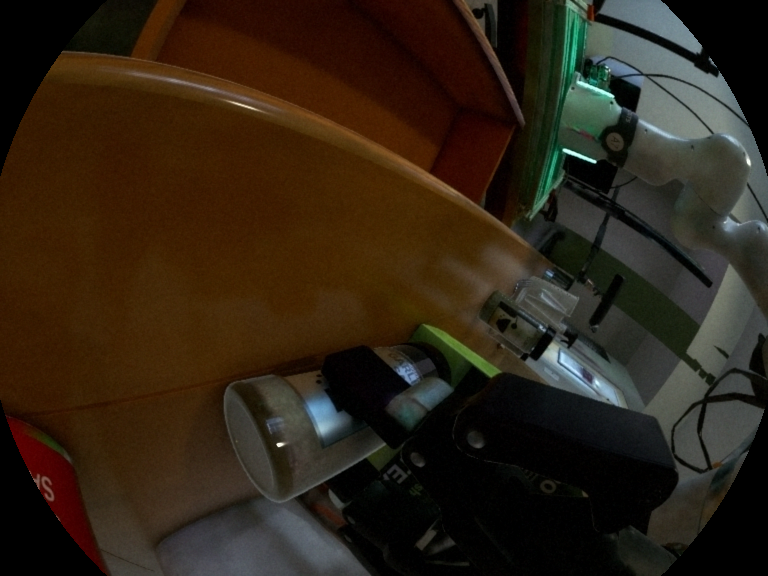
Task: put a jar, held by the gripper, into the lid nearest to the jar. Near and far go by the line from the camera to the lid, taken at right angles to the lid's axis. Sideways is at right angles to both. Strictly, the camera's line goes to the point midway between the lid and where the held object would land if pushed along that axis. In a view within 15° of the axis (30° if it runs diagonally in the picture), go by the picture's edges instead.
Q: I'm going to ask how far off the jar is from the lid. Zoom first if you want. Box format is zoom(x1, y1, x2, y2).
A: zoom(240, 220, 580, 560)
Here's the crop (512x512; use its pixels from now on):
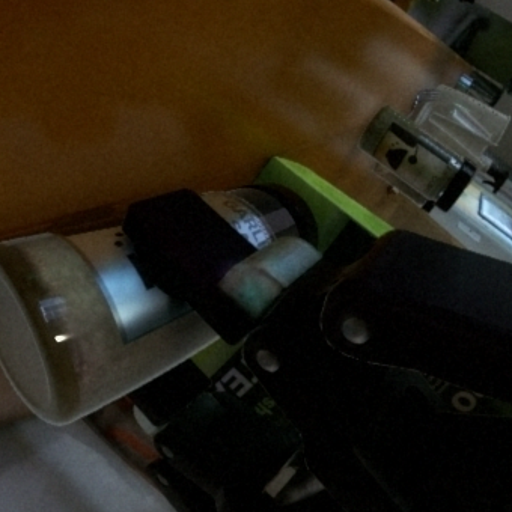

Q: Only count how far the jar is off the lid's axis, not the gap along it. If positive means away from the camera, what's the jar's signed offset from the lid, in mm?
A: -9.0 mm

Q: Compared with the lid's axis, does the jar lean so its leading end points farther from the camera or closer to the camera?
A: closer

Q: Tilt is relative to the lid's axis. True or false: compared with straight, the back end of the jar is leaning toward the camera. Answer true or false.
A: false
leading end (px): (251, 242)
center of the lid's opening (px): (255, 240)
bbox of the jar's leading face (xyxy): [208, 188, 301, 293]
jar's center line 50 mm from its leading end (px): (143, 291)
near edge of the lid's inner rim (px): (299, 219)
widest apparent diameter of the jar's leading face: 110 px
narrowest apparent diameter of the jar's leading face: 87 px
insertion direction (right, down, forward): [0.56, 0.05, 0.82]
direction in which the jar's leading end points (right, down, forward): [0.63, -0.02, 0.77]
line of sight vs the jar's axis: 39°
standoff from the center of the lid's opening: 0.0166 m
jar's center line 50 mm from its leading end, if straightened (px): (154, 284)
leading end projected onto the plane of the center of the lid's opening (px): (273, 232)
